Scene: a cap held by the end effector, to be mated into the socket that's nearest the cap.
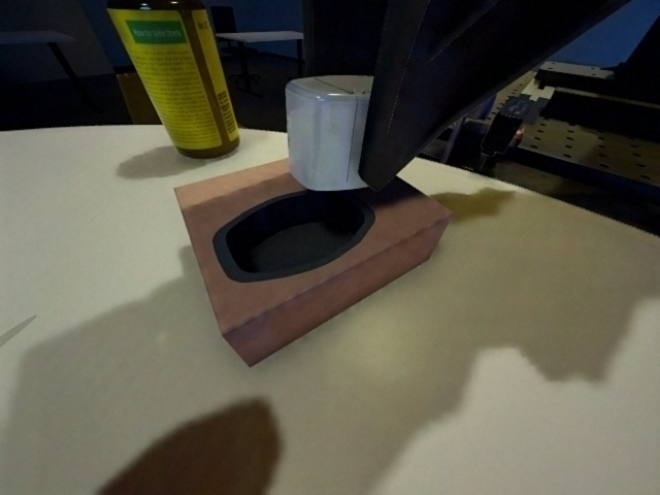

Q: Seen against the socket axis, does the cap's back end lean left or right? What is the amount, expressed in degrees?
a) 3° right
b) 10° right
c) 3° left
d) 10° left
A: a

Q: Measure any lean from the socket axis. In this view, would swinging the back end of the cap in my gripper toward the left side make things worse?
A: No

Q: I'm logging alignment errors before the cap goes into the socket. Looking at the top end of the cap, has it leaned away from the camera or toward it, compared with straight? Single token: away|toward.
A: away

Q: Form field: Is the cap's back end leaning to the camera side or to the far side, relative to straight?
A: The back end leans 3° to the far side.

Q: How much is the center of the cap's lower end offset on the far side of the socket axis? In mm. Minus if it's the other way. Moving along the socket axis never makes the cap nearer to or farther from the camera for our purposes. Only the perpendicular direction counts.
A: +21

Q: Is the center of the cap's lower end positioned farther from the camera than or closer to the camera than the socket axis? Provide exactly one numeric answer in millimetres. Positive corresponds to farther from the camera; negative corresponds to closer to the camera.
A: +21
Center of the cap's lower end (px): [348, 167]
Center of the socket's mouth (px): [299, 225]
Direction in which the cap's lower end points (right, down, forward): [-0.08, 0.71, 0.70]
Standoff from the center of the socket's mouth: 12 mm
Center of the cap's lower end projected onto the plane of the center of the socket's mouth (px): [346, 192]
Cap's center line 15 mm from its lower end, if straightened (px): [351, 126]
